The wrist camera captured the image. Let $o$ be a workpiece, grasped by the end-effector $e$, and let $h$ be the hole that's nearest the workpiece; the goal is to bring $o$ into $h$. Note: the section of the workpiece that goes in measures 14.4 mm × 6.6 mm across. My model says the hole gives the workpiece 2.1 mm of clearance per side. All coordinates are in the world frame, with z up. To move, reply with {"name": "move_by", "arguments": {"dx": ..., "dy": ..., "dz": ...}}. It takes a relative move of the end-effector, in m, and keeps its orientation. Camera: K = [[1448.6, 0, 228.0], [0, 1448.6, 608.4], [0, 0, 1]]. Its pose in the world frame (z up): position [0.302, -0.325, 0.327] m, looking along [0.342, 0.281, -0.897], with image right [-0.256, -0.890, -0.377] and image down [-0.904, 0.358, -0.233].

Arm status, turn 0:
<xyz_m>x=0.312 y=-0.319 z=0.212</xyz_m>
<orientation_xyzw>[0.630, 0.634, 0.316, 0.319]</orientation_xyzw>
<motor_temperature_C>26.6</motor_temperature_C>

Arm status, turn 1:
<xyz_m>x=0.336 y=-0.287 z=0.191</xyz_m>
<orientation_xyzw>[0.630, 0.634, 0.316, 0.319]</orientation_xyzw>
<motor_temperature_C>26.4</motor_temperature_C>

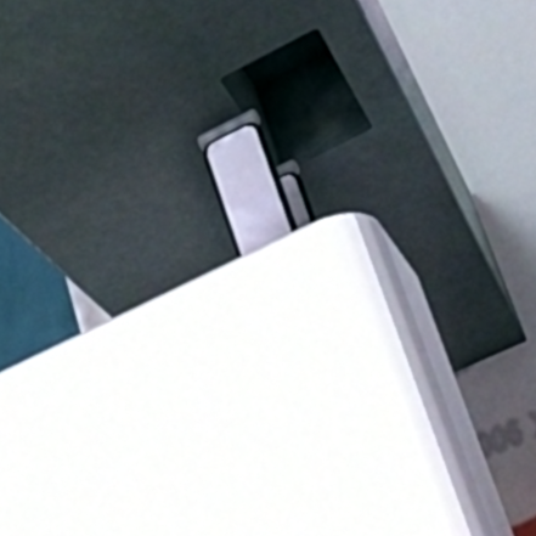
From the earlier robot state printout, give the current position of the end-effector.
x=0.336 y=-0.287 z=0.191
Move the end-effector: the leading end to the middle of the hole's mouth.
{"name": "move_by", "arguments": {"dx": 0.002, "dy": -0.007, "dz": 0.001}}
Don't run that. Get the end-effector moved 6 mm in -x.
{"name": "move_by", "arguments": {"dx": -0.006, "dy": 0.000, "dz": 0.000}}
